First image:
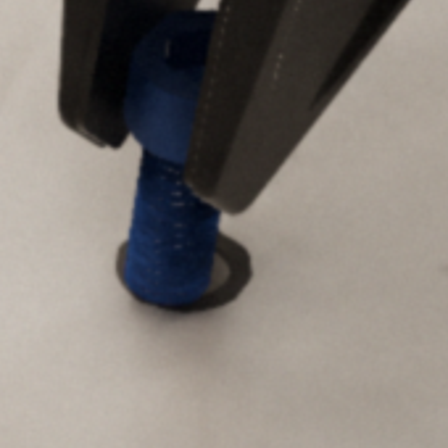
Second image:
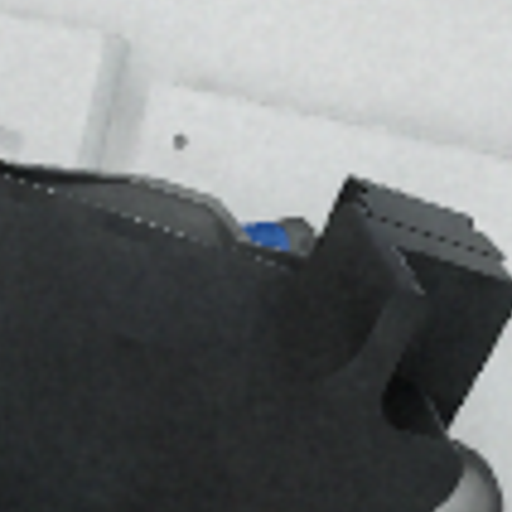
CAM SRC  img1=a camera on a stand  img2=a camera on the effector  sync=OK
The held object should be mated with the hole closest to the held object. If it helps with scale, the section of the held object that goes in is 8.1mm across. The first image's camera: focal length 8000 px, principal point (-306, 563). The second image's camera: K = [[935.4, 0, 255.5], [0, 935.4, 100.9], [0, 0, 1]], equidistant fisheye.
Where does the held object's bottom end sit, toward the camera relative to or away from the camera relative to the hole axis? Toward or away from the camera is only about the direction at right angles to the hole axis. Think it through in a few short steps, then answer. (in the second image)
The second image: leading end at (269, 245), hole at (289, 253)
The first image: leading end at (166, 280), hole at (183, 267)
Let g be the gap along the axis, d the offset away from the second image's camera, and s the offset downward in the second image
s ≈ -1.4 mm
In the second image it looks 3.4 mm out along the axis: 0.51 g + 0.86 d + 0.01 s = 3.4
In the first image it looks -1.3 mm out along the axis: 0.76 g - 0.65 d - 0.04 s = -1.3
Solving: g = 1.1 mm, d = 3.3 mm
=> away
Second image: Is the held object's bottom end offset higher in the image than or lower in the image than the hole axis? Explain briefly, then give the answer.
Leading end at (269, 245), hole at (289, 253)
Gap along the axis ≈ 1.1 mm
Pushed straight in, it lands at (273, 245)
Its miss has a component of 8.1 px up in the image
Scale that way ≈ 5.76 px/mm
Offset = 8.1 / 5.76 = 1.4 mm
=> higher
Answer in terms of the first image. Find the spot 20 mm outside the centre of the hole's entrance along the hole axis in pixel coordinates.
(186, 102)
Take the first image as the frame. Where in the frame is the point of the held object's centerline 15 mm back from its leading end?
(184, 164)
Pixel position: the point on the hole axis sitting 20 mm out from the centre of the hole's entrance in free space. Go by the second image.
(222, 252)
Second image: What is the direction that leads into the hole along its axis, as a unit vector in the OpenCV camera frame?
[0.54, 0.15, 0.83]
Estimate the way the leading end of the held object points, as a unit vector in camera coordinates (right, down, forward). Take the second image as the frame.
[0.59, 0.05, 0.81]
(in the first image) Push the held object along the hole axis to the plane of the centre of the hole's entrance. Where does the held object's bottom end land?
(166, 289)
